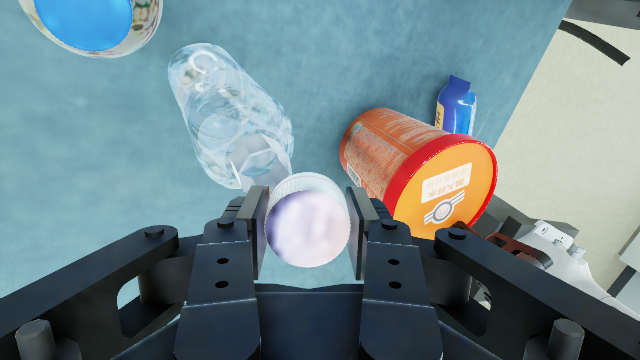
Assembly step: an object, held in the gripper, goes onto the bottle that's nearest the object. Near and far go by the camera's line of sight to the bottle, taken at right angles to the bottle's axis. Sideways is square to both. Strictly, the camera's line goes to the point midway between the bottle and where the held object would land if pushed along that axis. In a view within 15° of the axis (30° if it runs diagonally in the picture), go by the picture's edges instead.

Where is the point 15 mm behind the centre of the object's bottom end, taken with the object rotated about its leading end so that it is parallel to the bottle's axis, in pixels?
(323, 231)
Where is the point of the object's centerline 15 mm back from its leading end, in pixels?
(307, 224)
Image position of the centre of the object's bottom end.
(307, 209)
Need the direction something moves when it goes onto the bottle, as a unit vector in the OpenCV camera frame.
[-0.42, -0.49, 0.77]
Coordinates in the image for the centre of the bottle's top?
(266, 173)
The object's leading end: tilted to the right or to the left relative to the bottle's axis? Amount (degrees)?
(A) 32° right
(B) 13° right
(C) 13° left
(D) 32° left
B
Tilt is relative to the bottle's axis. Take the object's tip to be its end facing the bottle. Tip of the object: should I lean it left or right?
Left.
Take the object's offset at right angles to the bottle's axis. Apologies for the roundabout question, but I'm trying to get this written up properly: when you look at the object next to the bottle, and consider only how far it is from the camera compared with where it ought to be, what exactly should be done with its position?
Move it closer to the camera
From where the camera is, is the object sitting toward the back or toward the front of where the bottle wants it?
back
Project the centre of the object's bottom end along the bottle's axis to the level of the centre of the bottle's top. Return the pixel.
(280, 171)
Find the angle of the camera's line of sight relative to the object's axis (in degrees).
22
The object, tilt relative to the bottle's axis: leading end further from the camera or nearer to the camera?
Further
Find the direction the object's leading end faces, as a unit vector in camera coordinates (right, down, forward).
[-0.03, -0.30, 0.95]
